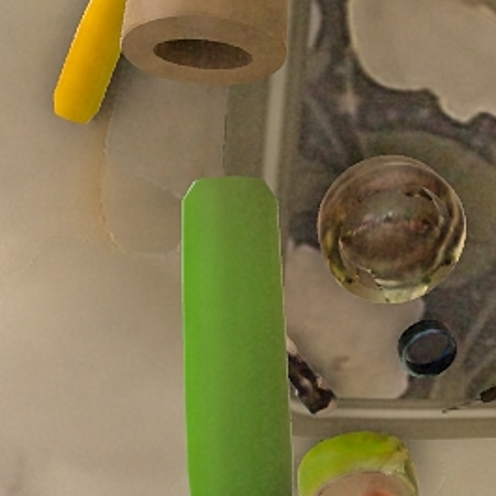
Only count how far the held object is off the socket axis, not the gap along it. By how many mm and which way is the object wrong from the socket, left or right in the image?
6.4 mm right
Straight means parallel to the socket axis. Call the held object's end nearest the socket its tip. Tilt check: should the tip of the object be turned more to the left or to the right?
right
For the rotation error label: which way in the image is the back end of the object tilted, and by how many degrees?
Right, 6°
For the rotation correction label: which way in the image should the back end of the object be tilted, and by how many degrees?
Left, 6°
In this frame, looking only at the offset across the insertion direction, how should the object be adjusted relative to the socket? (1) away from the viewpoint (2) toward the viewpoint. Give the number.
1
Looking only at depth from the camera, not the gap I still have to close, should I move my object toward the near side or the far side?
Toward the far side.
